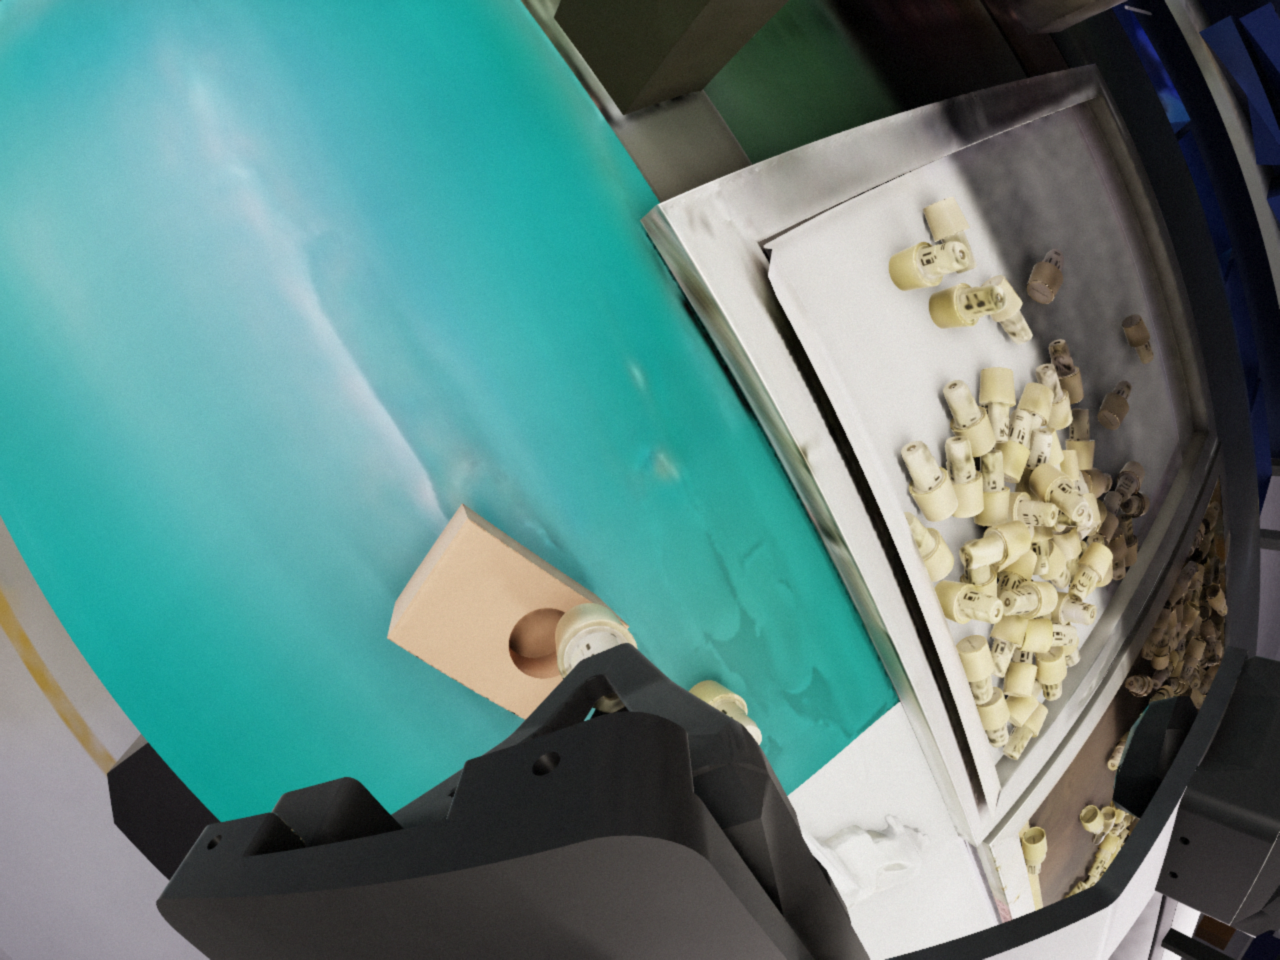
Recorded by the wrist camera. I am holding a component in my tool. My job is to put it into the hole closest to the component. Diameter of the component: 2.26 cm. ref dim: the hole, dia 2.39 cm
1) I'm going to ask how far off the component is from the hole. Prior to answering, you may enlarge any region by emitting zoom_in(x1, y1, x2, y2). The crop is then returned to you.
zoom_in(490, 520, 700, 730)
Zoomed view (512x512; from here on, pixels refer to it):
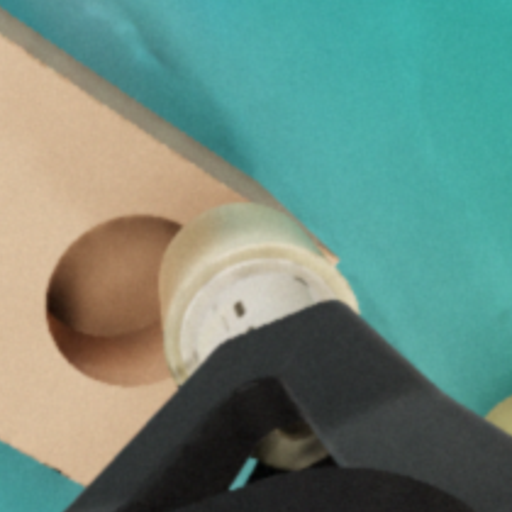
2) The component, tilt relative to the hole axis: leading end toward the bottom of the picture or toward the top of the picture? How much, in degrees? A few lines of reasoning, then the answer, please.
Leading end at (237, 277)
10 mm back along its center line: (250, 306)
If it were straight, that would be at (258, 303)
The difference has a component of 2.9 px toward the bottom of the picture
At about 7.92 px/mm, that's 2.9 / 7.92 = 0.4 mm
Its tail end leans asin(0.4 / 10) = 2° that way, so its leading end points toward the top of the picture
So: Up, 2°
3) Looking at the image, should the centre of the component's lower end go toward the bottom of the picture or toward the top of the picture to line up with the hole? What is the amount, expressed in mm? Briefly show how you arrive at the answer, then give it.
Leading end at (237, 277), hole at (135, 302)
Gap along the axis ≈ 10.5 mm
Pushed straight in, it lands at (218, 253)
Its miss has a component of 42.2 px toward the top of the picture
Scale that way ≈ 7.22 px/mm
Offset = 42.2 / 7.22 = 5.8 mm
So: Down, 5.8 mm
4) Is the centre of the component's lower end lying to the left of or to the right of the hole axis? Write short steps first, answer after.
Leading end at (237, 277), hole at (135, 302)
Gap along the axis ≈ 10.5 mm
Pushed straight in, it lands at (218, 253)
Its miss has a component of 84.2 px to the right
Scale that way ≈ 7.53 px/mm
Offset = 84.2 / 7.53 = 11.2 mm
So: Right
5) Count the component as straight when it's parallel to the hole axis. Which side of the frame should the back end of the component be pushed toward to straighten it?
Right
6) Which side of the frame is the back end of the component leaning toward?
Left
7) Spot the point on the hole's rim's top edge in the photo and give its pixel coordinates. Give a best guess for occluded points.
(132, 214)
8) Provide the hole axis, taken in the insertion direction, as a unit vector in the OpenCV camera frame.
[-0.32, -0.07, 0.94]
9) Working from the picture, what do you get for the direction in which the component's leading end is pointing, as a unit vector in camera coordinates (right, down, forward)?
[-0.23, -0.11, 0.97]
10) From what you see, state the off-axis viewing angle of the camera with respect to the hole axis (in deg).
22°
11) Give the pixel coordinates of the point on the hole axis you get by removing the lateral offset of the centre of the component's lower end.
(150, 329)
